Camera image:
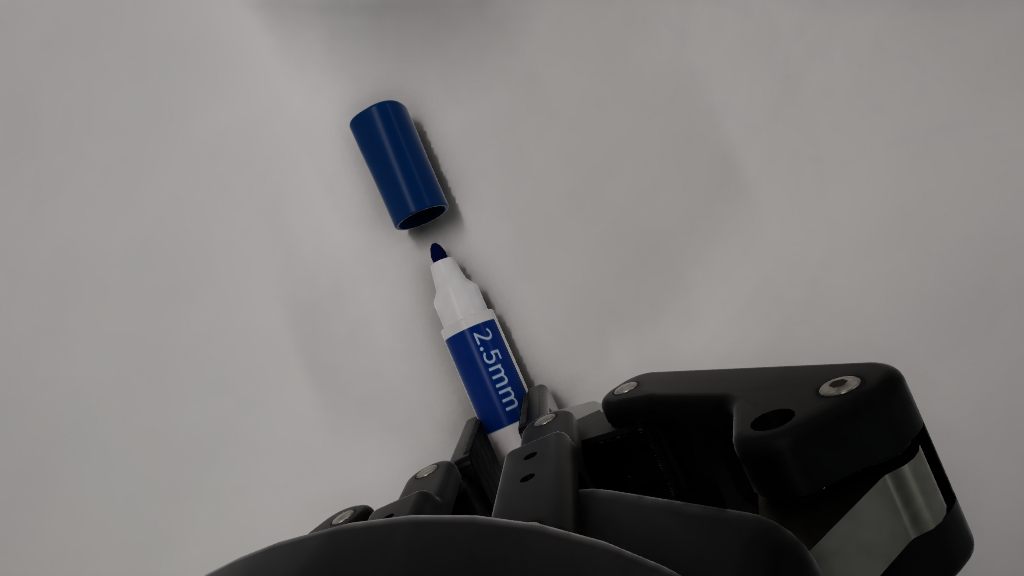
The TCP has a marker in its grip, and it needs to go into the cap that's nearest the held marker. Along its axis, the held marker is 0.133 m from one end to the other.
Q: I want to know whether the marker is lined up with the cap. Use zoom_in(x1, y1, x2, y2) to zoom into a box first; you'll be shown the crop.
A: zoom_in(350, 160, 520, 330)
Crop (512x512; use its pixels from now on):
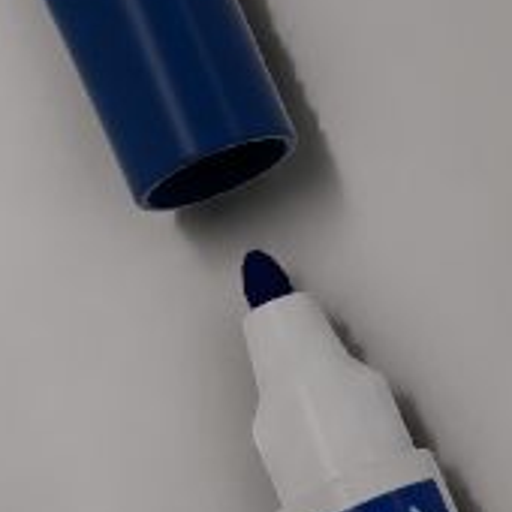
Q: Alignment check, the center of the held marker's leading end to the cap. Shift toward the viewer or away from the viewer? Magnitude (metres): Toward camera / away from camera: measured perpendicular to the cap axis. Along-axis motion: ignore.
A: toward, 0.003 m
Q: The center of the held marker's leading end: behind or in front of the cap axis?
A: behind
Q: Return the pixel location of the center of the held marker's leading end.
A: (251, 250)
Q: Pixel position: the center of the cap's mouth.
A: (217, 174)
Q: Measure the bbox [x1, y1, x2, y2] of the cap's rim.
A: [147, 139, 286, 207]
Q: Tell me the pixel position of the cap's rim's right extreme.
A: (286, 145)
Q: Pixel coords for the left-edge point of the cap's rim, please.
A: (148, 203)
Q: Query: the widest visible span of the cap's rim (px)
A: 148 px
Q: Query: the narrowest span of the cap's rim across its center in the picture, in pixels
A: 39 px
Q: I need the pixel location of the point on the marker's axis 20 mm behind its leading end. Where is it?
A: (334, 444)
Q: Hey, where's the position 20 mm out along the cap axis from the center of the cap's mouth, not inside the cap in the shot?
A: (303, 369)
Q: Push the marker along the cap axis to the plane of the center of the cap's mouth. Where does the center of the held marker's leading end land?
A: (220, 181)
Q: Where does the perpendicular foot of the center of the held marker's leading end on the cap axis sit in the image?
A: (248, 244)
